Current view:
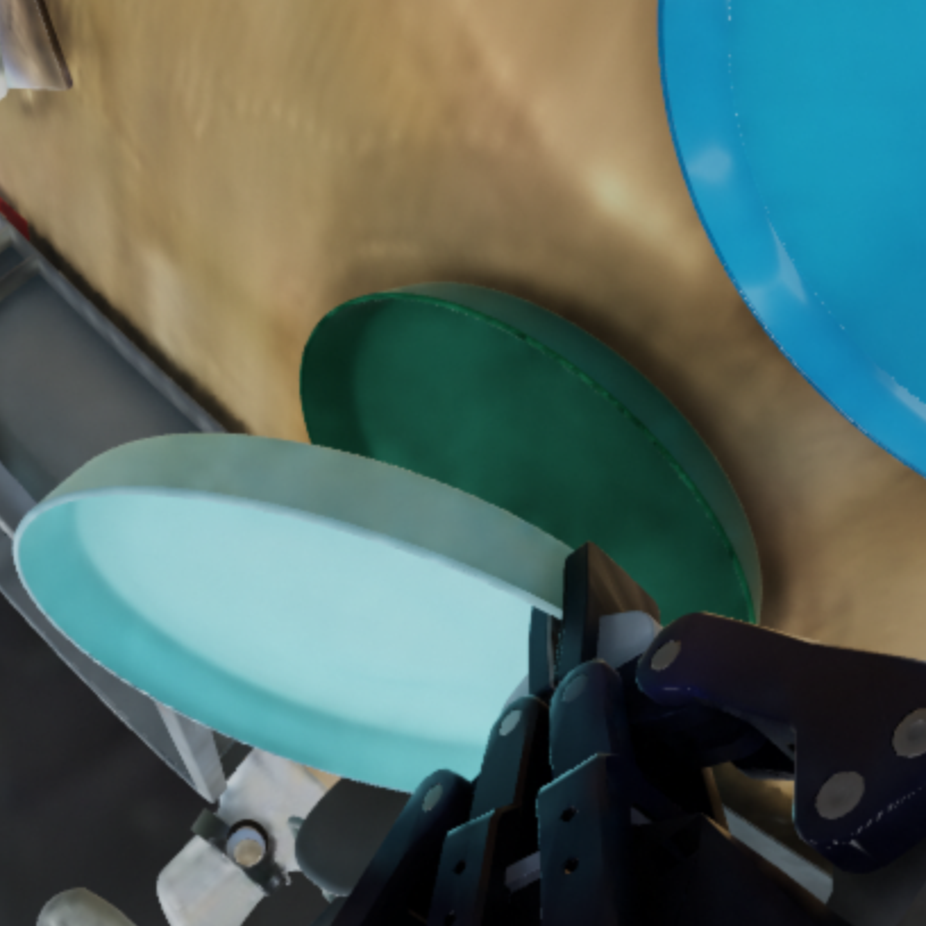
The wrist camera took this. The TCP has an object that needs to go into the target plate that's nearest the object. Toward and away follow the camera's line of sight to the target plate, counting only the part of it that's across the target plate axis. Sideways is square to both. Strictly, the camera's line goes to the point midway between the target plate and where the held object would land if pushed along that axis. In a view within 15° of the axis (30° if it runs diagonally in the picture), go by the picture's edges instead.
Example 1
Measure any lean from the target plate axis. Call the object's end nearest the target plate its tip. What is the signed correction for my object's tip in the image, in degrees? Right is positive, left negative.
24°
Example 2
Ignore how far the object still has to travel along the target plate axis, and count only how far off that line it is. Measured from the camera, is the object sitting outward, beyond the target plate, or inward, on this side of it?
Inward
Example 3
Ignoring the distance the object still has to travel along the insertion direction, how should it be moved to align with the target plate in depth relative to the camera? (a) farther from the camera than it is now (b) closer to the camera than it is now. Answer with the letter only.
a
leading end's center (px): (358,622)
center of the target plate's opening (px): (501,537)
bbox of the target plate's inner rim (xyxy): [302, 301, 748, 718]
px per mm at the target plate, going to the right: 3.0
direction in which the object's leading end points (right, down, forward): [0.15, -0.82, 0.55]
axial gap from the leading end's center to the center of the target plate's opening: 63.1 mm
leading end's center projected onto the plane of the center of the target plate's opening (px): (494,477)
